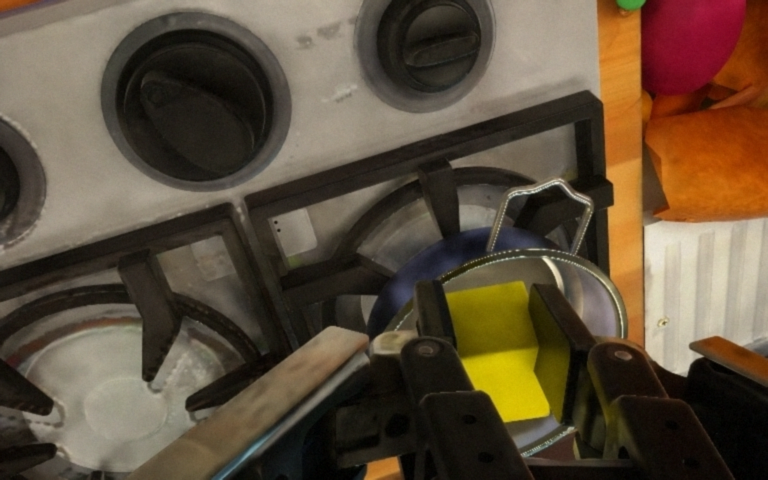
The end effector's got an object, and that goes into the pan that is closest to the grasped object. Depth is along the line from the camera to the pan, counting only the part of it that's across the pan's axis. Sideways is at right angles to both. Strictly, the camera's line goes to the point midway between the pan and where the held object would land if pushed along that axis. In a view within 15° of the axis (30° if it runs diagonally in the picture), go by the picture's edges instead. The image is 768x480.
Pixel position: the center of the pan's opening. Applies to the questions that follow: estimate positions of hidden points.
(502, 370)

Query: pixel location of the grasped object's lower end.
(480, 322)

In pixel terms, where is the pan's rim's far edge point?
(546, 440)

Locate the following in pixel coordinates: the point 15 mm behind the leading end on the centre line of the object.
(487, 356)

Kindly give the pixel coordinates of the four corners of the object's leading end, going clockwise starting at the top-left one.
(427, 294), (523, 278), (529, 347), (442, 361)

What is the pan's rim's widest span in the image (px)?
260 px

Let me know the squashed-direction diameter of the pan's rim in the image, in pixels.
184 px

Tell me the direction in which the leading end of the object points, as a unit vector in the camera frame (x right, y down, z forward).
[-0.01, -0.57, 0.82]

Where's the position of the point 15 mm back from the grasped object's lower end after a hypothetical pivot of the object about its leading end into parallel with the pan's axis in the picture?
(499, 351)

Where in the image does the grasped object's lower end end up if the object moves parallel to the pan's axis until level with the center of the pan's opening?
(470, 306)

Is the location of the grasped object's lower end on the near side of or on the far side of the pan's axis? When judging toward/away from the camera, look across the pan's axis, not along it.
Near side

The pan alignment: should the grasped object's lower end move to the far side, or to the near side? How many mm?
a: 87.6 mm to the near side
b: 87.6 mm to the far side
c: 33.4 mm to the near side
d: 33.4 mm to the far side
d

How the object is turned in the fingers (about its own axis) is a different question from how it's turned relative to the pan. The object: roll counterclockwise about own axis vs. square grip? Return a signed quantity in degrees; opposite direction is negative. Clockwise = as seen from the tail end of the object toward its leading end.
13.7

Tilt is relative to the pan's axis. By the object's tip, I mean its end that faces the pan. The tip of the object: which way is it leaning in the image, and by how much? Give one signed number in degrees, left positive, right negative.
-13.9°

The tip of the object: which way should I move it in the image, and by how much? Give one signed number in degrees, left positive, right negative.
13.9°
